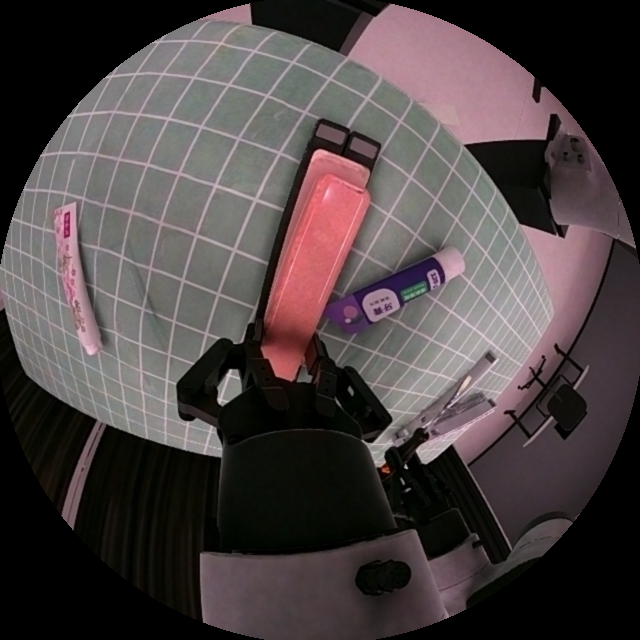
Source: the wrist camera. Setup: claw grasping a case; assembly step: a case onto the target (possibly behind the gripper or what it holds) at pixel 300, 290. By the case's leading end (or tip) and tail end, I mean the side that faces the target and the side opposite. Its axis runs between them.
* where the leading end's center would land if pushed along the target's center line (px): [300, 287]
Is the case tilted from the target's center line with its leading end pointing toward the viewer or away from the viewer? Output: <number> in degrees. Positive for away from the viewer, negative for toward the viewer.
2
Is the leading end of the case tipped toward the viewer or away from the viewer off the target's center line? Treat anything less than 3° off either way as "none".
none
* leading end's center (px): [301, 289]
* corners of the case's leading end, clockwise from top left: [319, 170], [369, 193], [290, 378], [249, 369]
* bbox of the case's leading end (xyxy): [249, 170, 369, 378]
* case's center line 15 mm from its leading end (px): [302, 295]
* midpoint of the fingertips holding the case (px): [284, 337]
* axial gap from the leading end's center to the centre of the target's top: 4.9 mm
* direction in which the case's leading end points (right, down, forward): [-0.18, -0.46, 0.87]
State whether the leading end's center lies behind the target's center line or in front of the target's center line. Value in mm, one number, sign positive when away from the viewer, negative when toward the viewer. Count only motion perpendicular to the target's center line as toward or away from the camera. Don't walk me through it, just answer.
-2.8
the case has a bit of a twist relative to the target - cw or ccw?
cw
